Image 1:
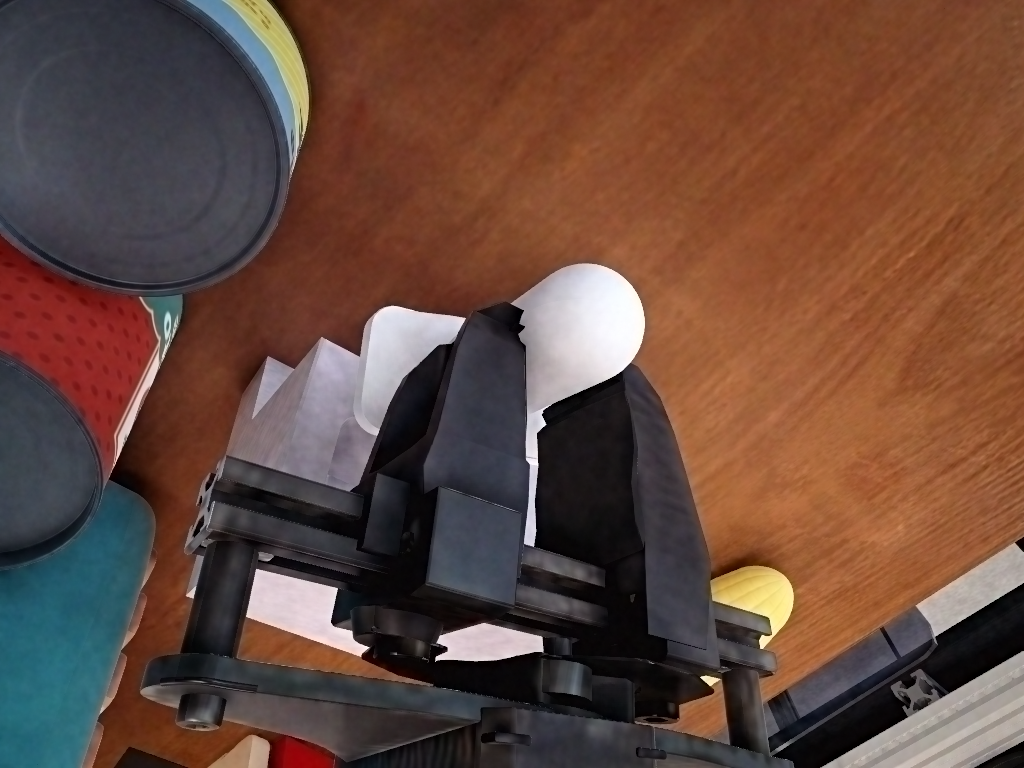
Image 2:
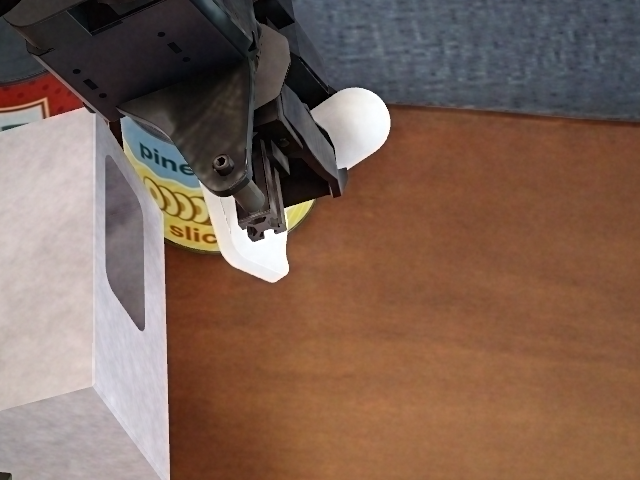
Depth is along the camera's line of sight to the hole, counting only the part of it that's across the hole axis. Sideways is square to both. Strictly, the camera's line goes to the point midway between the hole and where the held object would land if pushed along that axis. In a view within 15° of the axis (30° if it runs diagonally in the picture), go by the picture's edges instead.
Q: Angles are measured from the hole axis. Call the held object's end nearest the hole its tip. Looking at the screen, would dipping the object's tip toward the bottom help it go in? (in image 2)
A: No

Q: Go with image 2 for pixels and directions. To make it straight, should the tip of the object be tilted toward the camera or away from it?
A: The tip should be tilted 13° toward the camera.

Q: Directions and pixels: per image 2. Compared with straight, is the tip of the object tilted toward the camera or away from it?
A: The tip is tilted 13° away from the camera.

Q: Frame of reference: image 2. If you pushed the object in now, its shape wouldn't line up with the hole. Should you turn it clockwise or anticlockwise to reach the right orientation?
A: Turn it clockwise.

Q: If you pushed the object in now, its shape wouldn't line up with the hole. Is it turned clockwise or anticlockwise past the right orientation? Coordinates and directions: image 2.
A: It's turned anticlockwise past it.

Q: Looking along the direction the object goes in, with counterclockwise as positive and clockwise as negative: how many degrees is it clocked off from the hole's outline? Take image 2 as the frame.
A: 13°

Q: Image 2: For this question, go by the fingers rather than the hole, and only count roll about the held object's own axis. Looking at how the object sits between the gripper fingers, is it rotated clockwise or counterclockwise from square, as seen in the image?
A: Counterclockwise

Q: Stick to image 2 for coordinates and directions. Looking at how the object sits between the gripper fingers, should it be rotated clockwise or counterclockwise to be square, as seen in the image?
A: Clockwise

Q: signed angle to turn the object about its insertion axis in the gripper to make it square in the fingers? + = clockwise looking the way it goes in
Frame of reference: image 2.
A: +8°

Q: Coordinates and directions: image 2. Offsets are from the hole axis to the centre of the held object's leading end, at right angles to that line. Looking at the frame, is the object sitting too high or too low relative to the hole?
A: Too high

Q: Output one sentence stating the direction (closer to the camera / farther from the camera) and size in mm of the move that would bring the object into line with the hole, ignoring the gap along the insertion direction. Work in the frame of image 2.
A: Move it 13 mm closer to the camera.

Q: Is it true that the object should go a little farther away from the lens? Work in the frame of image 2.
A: No

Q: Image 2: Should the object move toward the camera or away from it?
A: toward
